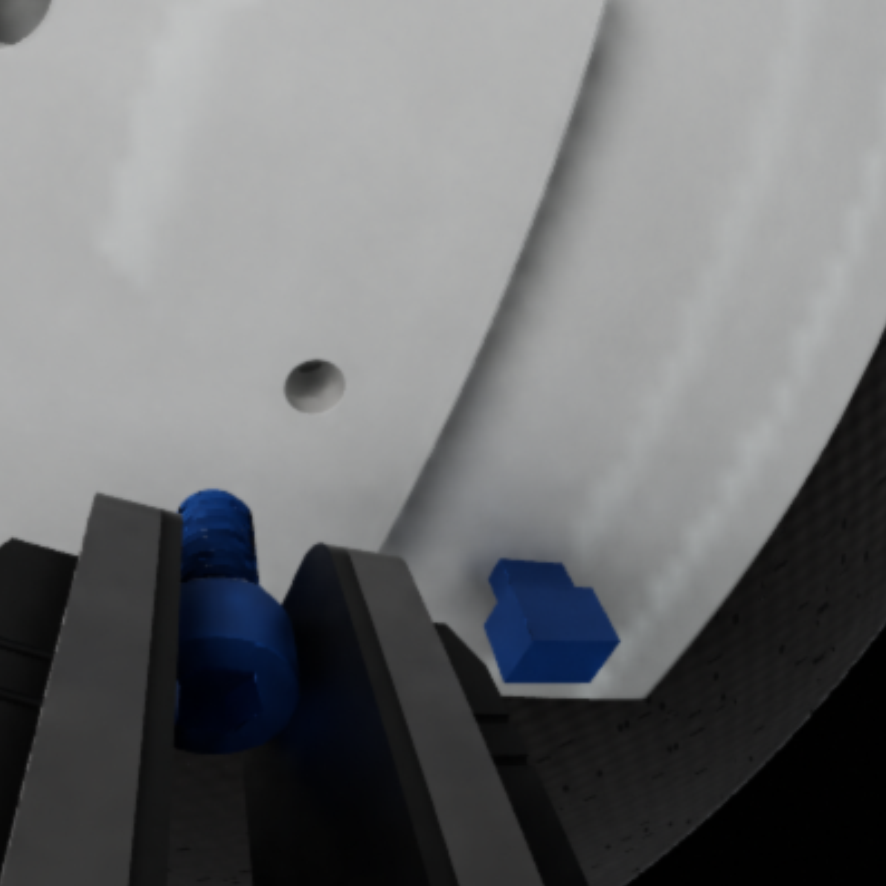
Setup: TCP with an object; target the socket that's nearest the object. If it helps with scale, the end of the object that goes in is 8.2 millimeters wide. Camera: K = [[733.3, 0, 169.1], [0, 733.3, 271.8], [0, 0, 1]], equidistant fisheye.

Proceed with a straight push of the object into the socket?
Not yet. Swing the object's tail end 2.1 degrees left and 9.5 degrees to the far side, pivoting on its leading end. Shift the object 14.2 mm right and 3.9 mm to the far side. Then guide it straight in.
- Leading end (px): (214, 521)
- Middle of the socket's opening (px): (315, 388)
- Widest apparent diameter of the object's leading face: 77 px
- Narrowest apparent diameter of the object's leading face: 65 px
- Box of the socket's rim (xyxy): [285, 361, 344, 414]
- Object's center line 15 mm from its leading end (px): (214, 601)
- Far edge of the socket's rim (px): (317, 413)
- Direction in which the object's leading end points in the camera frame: [0.05, -0.17, 0.98]
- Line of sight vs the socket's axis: 29.5 degrees
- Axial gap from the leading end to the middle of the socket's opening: 33.7 mm
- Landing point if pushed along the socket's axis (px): (217, 376)
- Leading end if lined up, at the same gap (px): (347, 533)
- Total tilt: 9.7 degrees
